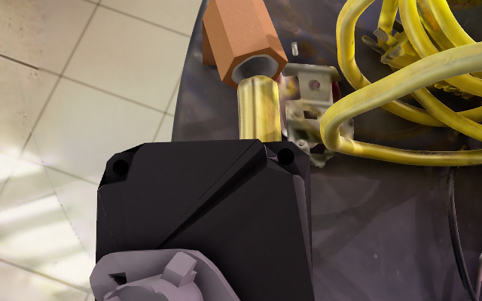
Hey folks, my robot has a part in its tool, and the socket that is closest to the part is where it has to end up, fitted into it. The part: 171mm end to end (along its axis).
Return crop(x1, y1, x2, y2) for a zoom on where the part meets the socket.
crop(200, 30, 330, 160)
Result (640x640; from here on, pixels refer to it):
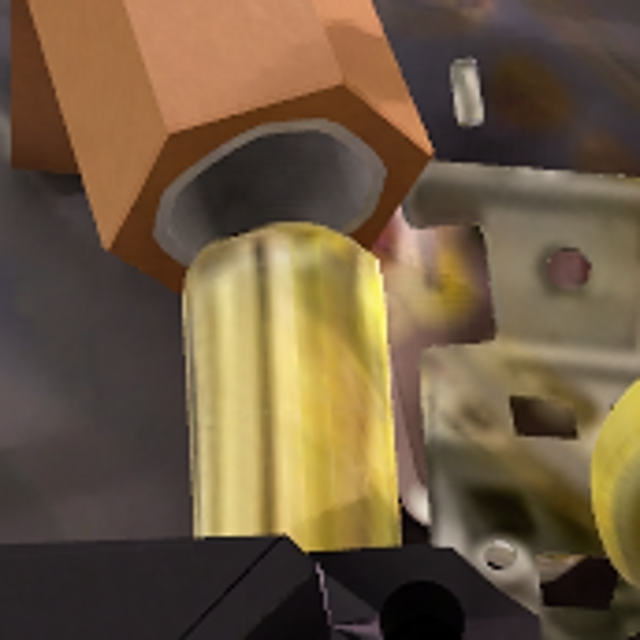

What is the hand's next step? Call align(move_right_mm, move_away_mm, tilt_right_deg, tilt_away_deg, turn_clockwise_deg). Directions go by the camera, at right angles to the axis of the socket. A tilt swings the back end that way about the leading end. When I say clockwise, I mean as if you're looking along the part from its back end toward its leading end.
align(0.2, 0.4, 15, -16, 0)
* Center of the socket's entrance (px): (270, 204)
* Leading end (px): (278, 234)
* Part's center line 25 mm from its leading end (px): (295, 497)
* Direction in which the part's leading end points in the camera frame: [-0.05, -0.98, 0.18]
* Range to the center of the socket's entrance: 19.8 cm
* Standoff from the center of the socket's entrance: 4 mm
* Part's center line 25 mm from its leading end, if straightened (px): (358, 454)
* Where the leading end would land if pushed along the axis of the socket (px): (267, 202)
